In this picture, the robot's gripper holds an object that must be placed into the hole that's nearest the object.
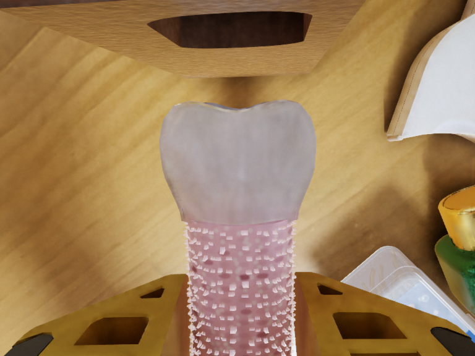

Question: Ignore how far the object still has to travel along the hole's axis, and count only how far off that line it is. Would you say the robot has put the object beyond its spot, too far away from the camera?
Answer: No

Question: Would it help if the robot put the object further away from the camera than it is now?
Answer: Yes
